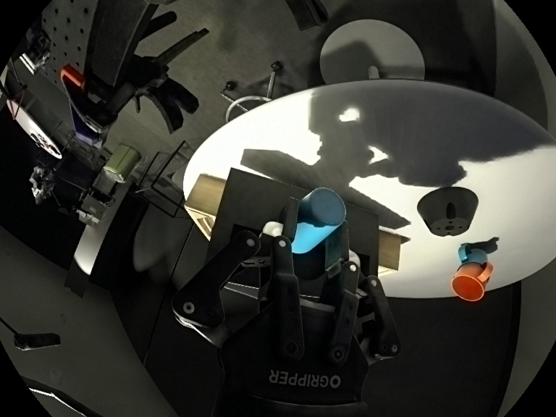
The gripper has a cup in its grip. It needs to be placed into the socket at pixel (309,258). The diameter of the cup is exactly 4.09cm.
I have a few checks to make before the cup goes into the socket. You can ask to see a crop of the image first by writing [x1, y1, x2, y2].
[200, 150, 370, 320]
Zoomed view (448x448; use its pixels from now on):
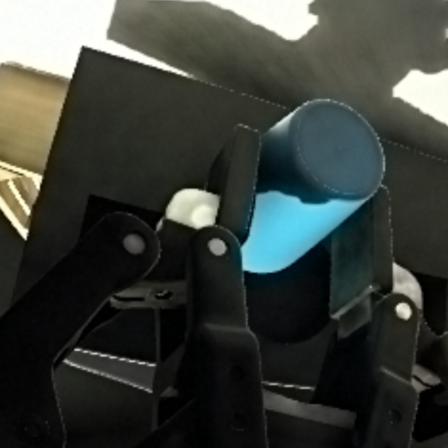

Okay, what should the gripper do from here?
Tilt the cup's rear end 4.7° down in the image and 3.5° closer to the camera, pivoting on its leading end. Move the cup 26.6 mm down in the image and 4.3 mm farther from the camera. Then push it straight in.
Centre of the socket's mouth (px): [288, 284]
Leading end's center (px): [256, 215]
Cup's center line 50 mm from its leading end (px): [332, 153]
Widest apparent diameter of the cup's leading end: 119 px
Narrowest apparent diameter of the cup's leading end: 102 px
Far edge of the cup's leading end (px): [302, 198]
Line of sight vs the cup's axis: 31.5°
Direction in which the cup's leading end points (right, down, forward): [-0.33, 0.42, 0.85]
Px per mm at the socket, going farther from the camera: 2.5
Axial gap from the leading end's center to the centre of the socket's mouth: 6.3 mm
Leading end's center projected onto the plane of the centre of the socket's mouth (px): [249, 219]
